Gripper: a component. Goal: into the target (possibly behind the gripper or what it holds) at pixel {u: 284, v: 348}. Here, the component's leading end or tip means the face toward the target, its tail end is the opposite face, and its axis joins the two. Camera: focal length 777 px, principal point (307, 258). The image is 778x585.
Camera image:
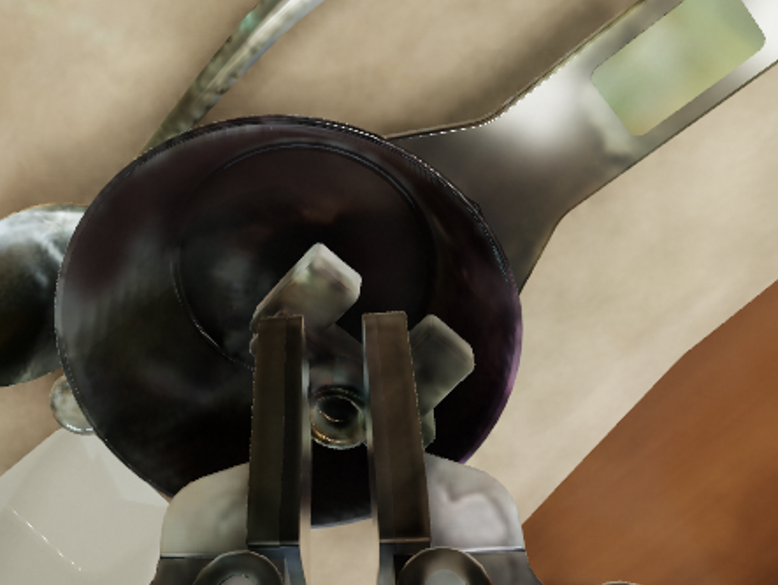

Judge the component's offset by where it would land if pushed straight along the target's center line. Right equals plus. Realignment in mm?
-15.3 mm

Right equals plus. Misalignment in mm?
15.3 mm

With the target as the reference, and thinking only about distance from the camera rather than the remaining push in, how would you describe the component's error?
Closer to the camera than the target

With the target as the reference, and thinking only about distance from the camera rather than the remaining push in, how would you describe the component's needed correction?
Further from the camera
